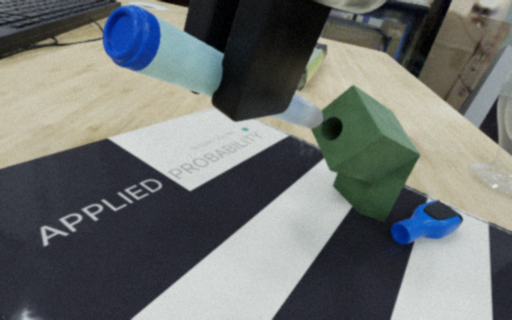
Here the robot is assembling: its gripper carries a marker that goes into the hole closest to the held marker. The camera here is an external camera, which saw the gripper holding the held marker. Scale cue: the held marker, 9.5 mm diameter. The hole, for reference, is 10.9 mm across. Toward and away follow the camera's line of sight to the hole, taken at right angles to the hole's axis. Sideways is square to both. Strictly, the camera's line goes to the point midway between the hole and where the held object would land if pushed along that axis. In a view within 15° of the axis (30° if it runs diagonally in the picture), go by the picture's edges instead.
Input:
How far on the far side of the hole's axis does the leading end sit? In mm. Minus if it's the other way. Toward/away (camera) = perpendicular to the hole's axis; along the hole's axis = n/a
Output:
-2

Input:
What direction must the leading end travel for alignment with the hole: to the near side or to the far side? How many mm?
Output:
2 mm to the far side

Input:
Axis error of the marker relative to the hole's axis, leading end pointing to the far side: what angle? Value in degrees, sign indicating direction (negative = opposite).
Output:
19

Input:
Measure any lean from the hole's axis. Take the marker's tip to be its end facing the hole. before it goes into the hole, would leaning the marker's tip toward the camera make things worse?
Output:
no

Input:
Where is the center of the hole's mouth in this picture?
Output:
(331, 128)

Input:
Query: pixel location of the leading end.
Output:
(322, 121)

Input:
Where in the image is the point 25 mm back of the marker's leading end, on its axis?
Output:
(299, 112)

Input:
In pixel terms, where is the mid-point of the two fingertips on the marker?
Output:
(234, 95)

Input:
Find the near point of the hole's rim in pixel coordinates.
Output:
(340, 133)

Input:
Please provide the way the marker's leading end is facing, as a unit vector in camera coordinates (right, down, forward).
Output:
[0.50, 0.03, 0.87]

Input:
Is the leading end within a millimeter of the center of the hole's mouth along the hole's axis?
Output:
No

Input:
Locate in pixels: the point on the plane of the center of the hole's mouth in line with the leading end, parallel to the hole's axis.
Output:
(336, 128)

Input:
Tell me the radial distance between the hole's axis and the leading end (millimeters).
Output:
3
